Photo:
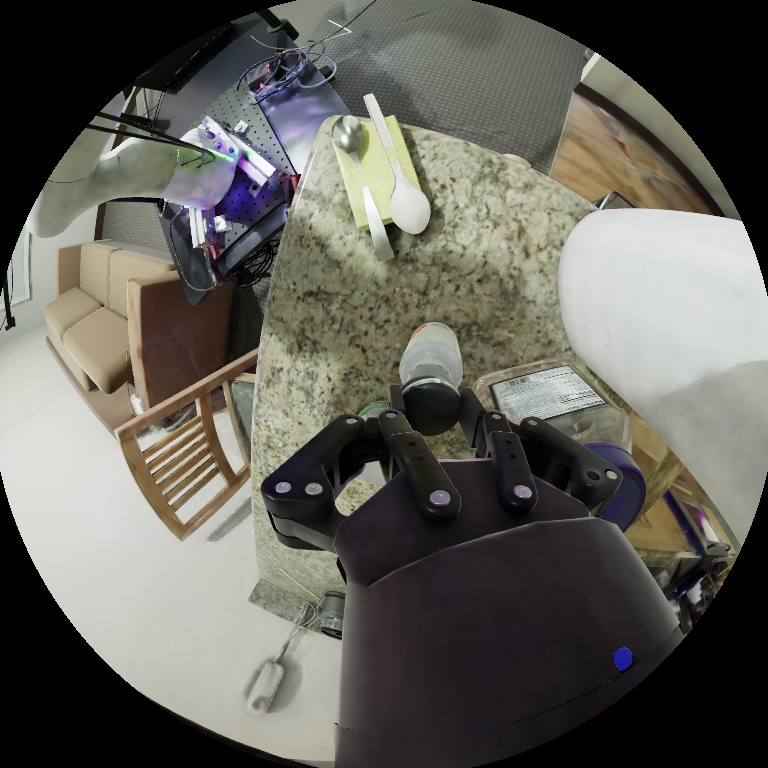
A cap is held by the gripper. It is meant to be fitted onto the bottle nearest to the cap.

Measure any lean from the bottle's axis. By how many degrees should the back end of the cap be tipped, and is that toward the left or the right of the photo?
11°, toward the left.

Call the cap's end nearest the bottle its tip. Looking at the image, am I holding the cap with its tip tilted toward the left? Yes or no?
Yes

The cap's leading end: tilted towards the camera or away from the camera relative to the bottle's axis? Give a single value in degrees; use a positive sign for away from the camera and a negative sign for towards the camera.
-9

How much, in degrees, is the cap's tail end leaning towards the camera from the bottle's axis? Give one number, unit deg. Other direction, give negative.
-9

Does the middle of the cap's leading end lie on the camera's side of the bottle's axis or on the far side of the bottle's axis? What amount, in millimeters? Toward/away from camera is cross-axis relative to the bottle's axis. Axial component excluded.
2.8 mm to the far side
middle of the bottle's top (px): (429, 383)
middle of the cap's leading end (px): (428, 399)
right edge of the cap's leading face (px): (458, 400)
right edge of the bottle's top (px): (451, 386)
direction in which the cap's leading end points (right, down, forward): [0.03, -0.55, 0.83]
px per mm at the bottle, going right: 1.4
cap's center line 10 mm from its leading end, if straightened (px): (427, 407)
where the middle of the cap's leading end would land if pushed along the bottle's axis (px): (429, 387)
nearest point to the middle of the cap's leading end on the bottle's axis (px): (427, 395)
